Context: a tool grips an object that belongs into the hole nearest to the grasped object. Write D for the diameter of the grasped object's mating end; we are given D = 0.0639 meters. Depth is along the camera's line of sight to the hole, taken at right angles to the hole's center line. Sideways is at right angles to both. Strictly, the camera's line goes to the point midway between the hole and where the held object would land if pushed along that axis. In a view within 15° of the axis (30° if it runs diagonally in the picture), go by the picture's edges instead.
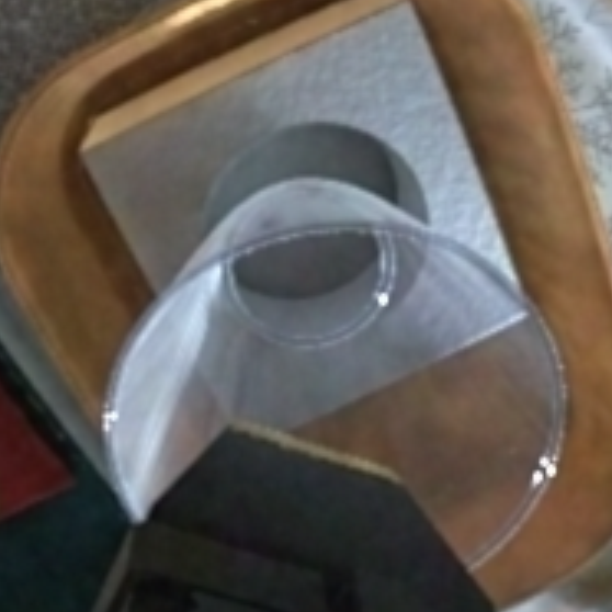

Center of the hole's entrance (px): (316, 238)
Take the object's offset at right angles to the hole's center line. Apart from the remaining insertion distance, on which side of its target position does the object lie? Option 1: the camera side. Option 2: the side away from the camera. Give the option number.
2
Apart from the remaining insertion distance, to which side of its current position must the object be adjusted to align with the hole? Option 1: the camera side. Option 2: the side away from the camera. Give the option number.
1
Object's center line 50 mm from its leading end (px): (320, 339)
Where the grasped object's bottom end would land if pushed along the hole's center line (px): (304, 260)
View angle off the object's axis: 19.6°
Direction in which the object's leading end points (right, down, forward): [-0.01, -0.26, 0.97]
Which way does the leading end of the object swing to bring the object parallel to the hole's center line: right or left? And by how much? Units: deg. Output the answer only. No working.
Left, 4.6°
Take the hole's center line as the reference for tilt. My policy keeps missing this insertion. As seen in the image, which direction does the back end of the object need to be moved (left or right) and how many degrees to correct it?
Right, 4.6 degrees
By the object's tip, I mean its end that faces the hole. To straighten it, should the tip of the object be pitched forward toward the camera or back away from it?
The tip should be pitched forward toward the camera.
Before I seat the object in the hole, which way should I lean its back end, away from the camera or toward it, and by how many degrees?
Away from the camera, by 3.2 degrees.
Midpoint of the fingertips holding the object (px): (254, 482)
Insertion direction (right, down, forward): [-0.11, -0.28, 0.95]
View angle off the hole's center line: 20.7°
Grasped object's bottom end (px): (307, 265)
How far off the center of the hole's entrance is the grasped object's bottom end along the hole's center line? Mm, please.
Hard to tell from this far: roughly 0 to 15 mm. A closer look would help.
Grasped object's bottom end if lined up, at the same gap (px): (319, 243)
